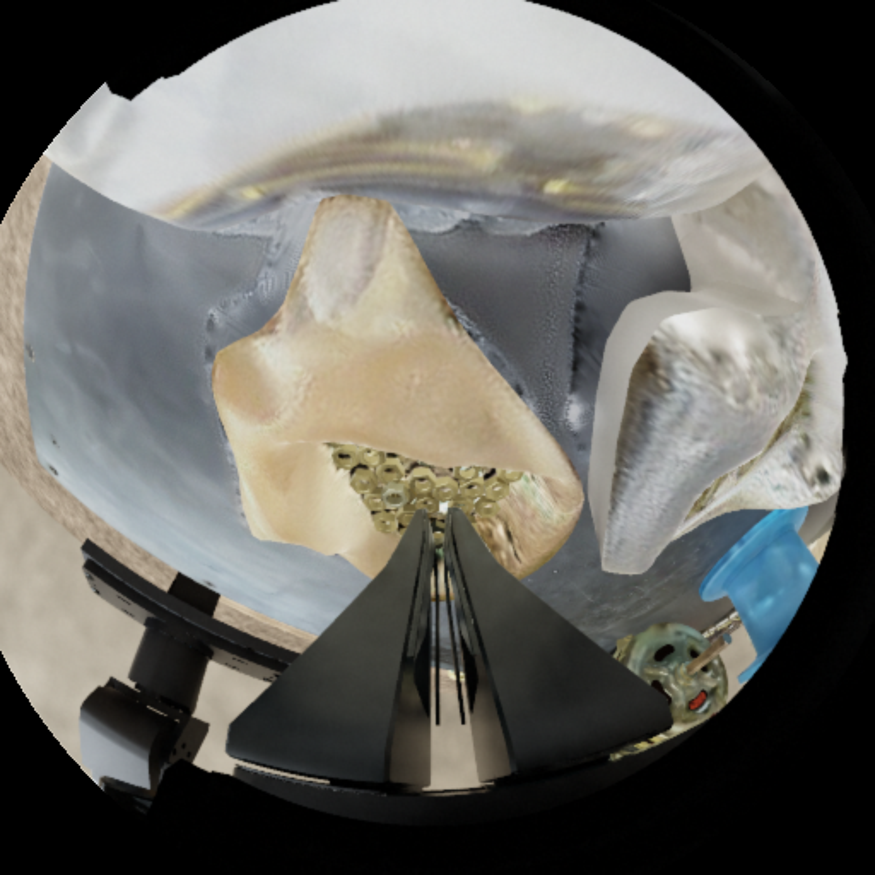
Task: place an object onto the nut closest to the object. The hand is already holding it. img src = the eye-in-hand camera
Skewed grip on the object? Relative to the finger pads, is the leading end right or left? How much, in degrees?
Can't tell exactly from this view: somewhere between 24° left and 9° right. A closer look or another angle would help.

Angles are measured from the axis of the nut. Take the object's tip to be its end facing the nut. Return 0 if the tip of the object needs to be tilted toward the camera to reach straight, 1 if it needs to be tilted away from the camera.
0

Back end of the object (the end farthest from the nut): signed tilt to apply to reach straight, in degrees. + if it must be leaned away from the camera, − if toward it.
18°

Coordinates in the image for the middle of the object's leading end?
(436, 531)

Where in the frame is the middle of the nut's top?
(427, 506)

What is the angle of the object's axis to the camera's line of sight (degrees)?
32

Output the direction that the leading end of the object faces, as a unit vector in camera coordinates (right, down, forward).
[-0.03, -0.28, 0.96]

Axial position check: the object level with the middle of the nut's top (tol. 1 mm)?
no

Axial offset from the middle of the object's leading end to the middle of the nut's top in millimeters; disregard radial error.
10.9 mm
